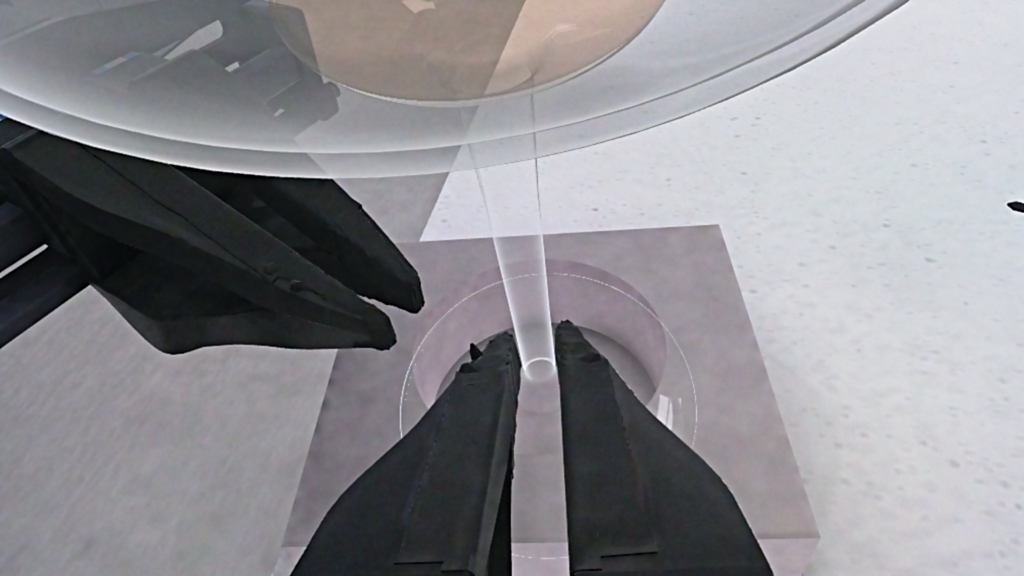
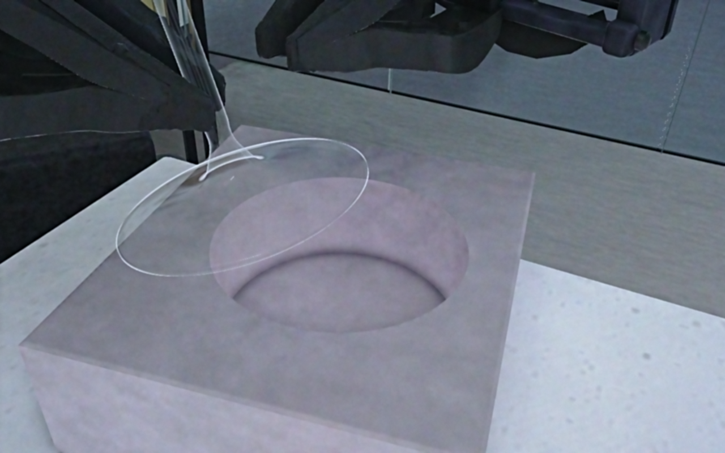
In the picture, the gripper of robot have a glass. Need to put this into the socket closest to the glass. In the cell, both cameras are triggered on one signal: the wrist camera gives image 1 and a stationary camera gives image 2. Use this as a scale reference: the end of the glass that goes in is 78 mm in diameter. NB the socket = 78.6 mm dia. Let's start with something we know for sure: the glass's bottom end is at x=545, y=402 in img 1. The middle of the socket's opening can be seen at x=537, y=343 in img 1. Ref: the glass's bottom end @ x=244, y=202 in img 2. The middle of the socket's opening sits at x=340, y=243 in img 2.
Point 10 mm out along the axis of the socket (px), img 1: x=535, y=321
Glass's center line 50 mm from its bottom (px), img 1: x=533, y=316
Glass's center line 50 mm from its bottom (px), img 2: x=184, y=43
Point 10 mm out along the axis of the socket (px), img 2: x=340, y=215
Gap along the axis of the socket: 10.2 mm
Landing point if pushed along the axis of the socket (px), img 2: x=247, y=230
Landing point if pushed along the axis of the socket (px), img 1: x=547, y=424

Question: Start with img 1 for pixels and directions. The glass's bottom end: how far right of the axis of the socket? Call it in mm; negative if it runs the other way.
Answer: 0.5

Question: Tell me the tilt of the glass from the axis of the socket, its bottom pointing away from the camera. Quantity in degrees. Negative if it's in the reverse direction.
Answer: 16

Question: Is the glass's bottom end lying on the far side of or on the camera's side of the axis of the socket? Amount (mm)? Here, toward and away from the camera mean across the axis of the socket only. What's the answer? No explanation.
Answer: Camera's side, 29.8 mm

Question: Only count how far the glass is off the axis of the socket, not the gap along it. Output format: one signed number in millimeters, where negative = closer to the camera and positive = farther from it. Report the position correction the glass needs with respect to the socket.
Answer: 29.8

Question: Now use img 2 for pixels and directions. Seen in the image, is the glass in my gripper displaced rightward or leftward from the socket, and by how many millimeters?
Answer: Leftward, 28.5 mm

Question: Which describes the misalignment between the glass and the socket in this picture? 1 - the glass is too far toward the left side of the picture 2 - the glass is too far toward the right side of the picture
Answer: 1
